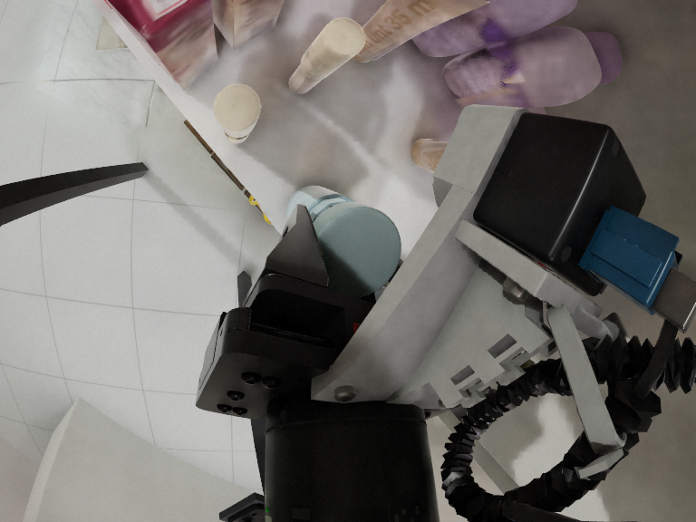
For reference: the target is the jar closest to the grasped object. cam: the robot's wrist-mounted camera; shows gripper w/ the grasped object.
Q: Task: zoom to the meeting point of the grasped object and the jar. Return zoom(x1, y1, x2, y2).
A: zoom(270, 170, 410, 310)
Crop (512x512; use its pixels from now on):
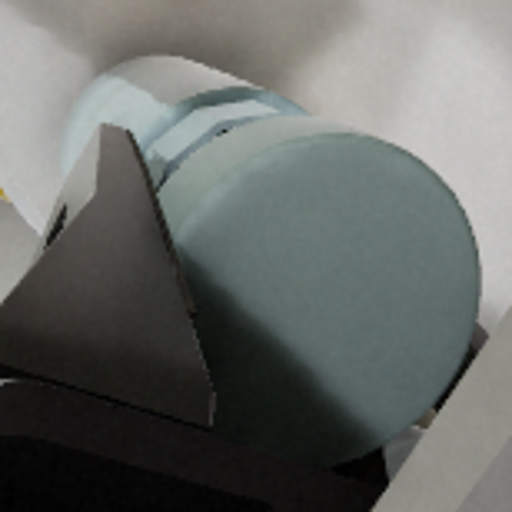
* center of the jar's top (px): (261, 231)
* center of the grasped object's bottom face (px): (284, 273)
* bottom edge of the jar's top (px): (261, 344)
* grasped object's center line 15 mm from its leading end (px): (326, 308)
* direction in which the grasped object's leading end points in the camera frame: [-0.33, -0.32, 0.89]
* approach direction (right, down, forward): [-0.34, -0.32, 0.89]
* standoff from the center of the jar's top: 2.32 cm
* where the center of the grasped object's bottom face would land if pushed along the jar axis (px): (232, 231)
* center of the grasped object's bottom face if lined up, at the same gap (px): (317, 274)
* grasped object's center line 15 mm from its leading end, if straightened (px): (327, 308)
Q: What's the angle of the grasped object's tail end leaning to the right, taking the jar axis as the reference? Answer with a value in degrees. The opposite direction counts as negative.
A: -0.3
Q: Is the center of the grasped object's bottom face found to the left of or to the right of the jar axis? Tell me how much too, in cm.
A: left, 0.45 cm
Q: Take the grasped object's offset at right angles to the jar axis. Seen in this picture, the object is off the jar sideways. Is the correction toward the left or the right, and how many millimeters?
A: Toward the right, 4.5 mm
